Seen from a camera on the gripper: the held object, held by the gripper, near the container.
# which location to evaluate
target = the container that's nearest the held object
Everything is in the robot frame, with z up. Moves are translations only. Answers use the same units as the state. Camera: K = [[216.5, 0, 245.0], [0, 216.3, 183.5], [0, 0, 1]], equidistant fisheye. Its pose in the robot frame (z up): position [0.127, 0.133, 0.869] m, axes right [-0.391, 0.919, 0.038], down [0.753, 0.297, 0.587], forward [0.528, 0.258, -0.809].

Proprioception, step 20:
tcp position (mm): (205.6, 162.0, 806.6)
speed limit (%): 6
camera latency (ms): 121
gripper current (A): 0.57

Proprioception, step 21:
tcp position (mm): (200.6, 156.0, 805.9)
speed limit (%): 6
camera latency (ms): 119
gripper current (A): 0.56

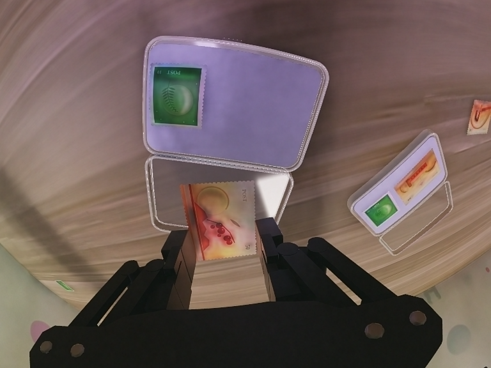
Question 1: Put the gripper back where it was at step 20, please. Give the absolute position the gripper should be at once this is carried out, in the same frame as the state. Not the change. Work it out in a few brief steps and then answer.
Now at (200.6, 156.0, 805.9)
Move by (5.0, 6.0, 0.7)
x: 200.6 + 5.0 = 205.6
y: 156.0 + 6.0 = 162.0
z: 805.9 + 0.7 = 806.6
Answer: (205.6, 162.0, 806.6)
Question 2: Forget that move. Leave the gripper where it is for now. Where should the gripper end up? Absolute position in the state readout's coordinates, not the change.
(200.6, 156.0, 805.9)
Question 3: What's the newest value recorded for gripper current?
0.56 A
